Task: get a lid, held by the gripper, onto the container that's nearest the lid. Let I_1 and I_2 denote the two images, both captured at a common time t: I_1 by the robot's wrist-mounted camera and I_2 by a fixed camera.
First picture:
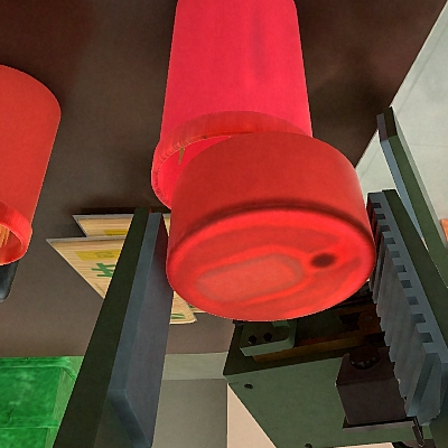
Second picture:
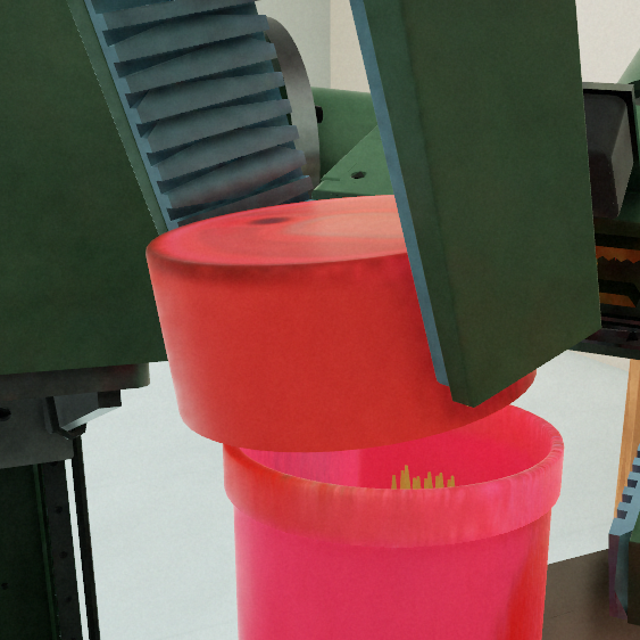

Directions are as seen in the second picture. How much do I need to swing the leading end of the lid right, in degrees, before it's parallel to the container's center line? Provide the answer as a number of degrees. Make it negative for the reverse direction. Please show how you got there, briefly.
Leading end at (363, 378)
20 mm back along its center line: (343, 241)
If it were straight, that would be at (364, 239)
The difference has a component of 20.3 px left
At about 7.36 px/mm, that's 20.3 / 7.36 = 2.8 mm
Its tail end leans asin(2.8 / 20) = 8° that way, so its leading end points right
Final answer: -8
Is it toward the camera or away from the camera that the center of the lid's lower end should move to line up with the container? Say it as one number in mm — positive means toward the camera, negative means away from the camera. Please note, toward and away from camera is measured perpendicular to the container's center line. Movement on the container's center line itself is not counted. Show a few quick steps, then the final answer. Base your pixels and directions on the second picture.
The second picture: leading end at (363, 378), container at (398, 430)
The first picture: leading end at (267, 202), container at (238, 186)
Let g be the gap along the axis, d the offset away from the second picture's camera, and s the offset to the right in the second picture
s ≈ -5.2 mm
In the second picture it looks 7.5 mm out along the axis: 0.95 g + 0.31 d + 0.01 s = 7.5
In the first picture it looks 8.1 mm across the axis (right is positive): 0.83 d - 0.55 s = 8.1
Solving: g = 5.9 mm, d = 6.3 mm
Final answer: +6.3
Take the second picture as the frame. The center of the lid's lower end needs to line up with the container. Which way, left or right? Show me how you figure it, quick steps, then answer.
Leading end at (363, 378), container at (398, 430)
Gap along the axis ≈ 5.9 mm
Pushed straight on, it lands at (362, 416)
Its miss has a component of 36.1 px left
Scale that way ≈ 6.94 px/mm
Offset = 36.1 / 6.94 = 5.2 mm
Final answer: right
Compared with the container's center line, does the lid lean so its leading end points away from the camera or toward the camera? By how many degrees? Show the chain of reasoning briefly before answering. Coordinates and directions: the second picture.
If it were straight, the lid would be seen about 75° from end-on
It's seen about 71° from end-on
Its tail end leans 75 - 71 = 4° toward the camera, so its leading end points away from the camera
Final answer: 4° away
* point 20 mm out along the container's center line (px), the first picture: (238, 251)
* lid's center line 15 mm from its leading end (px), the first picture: (271, 247)
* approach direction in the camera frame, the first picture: [-0.06, -0.81, 0.58]
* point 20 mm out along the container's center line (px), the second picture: (401, 290)
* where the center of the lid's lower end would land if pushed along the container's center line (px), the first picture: (266, 184)
